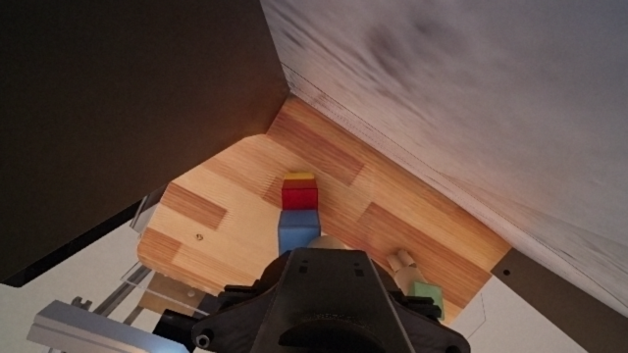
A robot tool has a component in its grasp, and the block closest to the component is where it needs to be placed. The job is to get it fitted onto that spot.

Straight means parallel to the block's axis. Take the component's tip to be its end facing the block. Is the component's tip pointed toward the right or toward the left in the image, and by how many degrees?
Toward the right, 5.5°
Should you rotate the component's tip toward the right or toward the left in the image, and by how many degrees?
Toward the left, 5.5°
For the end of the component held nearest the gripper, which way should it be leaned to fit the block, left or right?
right
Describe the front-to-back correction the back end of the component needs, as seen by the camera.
Leaning away from the camera
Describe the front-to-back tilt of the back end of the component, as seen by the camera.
Leaning toward the camera
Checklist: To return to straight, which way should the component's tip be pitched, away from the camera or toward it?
The tip should be pitched 12.1° toward the camera.
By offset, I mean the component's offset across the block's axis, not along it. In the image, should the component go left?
Yes
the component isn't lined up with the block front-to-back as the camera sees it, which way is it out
back, away from the camera
